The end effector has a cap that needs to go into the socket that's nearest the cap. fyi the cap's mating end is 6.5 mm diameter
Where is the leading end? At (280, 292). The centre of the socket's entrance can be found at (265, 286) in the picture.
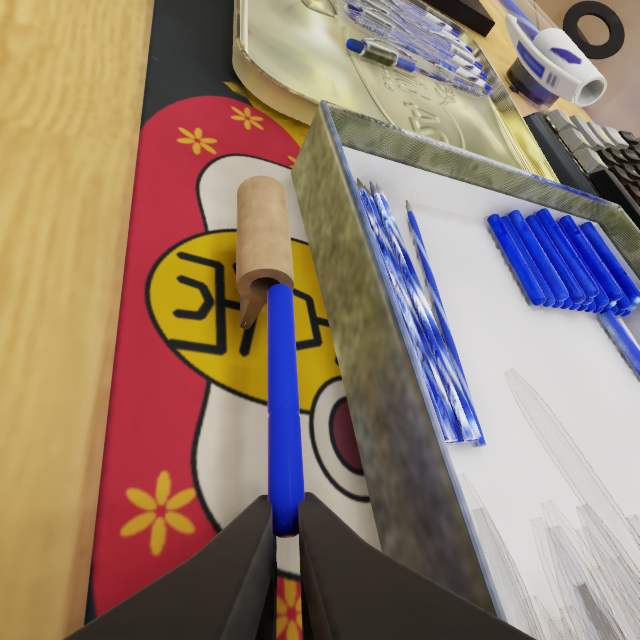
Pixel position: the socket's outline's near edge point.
(264, 277)

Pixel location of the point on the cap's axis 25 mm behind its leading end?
(282, 377)

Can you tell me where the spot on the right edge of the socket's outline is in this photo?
(281, 286)

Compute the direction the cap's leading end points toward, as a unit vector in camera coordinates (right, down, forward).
[-0.08, -0.78, 0.62]

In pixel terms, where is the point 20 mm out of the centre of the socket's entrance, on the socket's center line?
(268, 354)

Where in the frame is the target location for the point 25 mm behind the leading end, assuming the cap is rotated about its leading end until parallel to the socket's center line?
(285, 382)

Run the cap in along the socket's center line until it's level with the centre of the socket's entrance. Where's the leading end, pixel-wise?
(279, 282)

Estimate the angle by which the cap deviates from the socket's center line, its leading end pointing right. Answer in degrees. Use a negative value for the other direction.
1.4

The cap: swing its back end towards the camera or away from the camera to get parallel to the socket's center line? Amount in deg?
5.2° away

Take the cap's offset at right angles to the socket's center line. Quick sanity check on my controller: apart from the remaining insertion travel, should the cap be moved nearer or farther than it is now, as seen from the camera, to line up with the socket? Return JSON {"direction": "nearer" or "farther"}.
{"direction": "farther"}
